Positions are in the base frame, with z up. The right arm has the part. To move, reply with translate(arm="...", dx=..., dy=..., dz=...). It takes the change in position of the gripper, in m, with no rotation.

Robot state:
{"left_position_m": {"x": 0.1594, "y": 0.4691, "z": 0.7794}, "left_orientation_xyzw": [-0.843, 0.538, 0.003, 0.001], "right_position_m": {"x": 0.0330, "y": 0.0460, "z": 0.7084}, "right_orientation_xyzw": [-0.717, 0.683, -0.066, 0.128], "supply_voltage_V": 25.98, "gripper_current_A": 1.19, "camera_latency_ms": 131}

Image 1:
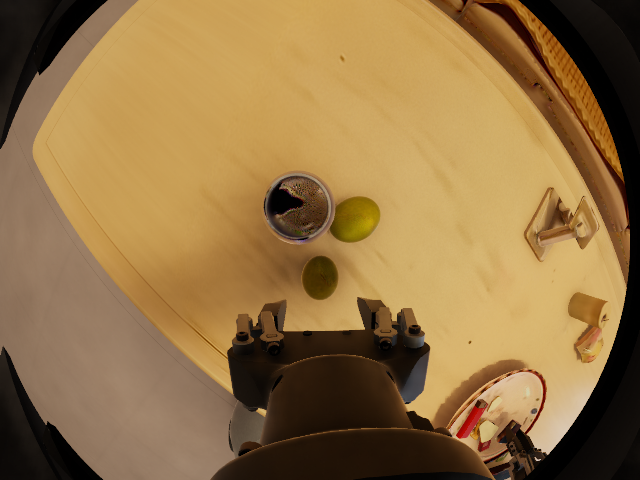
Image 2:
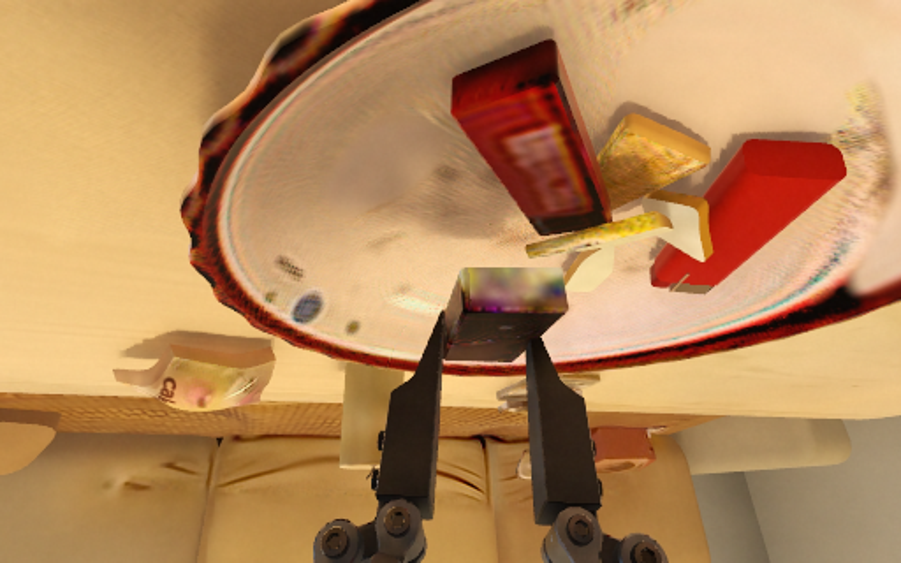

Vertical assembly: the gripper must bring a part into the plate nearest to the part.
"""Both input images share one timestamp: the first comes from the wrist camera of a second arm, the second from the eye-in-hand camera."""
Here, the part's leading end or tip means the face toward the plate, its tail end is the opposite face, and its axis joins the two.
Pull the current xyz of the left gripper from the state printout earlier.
{"x": 0.1594, "y": 0.4691, "z": 0.7794}

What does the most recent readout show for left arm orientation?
[-0.843, 0.538, 0.003, 0.001]
